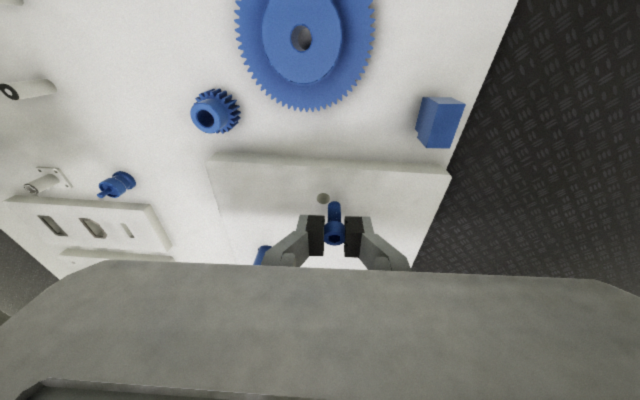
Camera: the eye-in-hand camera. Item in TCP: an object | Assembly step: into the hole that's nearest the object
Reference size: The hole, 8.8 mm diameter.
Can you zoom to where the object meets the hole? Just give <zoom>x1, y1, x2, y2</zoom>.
<zoom>280, 160, 380, 260</zoom>
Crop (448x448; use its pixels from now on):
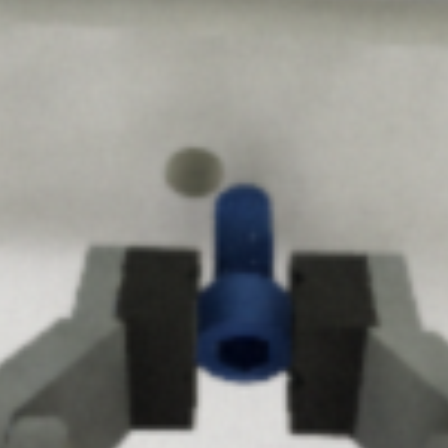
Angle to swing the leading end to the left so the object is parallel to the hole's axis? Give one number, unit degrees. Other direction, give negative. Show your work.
Leading end at [243, 203]
20 mm back along its center line: [243, 306]
If it were straight, that would be at [241, 297]
The difference has a component of 2.6 px to the right
At about 7.76 px/mm, that's 2.6 / 7.76 = 0.3 mm
Its tail end leans asin(0.3 / 20) = 1° that way, so its leading end points to the left
Answer: -1
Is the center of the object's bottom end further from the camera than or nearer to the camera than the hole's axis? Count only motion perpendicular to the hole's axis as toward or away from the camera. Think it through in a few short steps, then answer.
Leading end at [243, 203], hole at [194, 173]
Gap along the axis ≈ 4.8 mm
Pushed straight in, it lands at [243, 183]
Its miss has a component of 7.6 px further from the camera
Scale that way ≈ 5.43 px/mm
Offset = 7.6 / 5.43 = 1.4 mm
Answer: further
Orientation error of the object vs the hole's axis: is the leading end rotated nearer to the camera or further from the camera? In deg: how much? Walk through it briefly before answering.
If it were straight, the object would be seen about 37° from end-on
It's seen about 42° from end-on
Its tail end leans 42 - 37 = 5° further from the camera, so its leading end points nearer to the camera
Answer: 5° nearer
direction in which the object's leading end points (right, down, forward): [0.05, -0.65, 0.76]
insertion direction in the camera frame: [0.06, -0.59, 0.81]
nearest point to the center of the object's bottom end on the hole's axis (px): [192, 192]
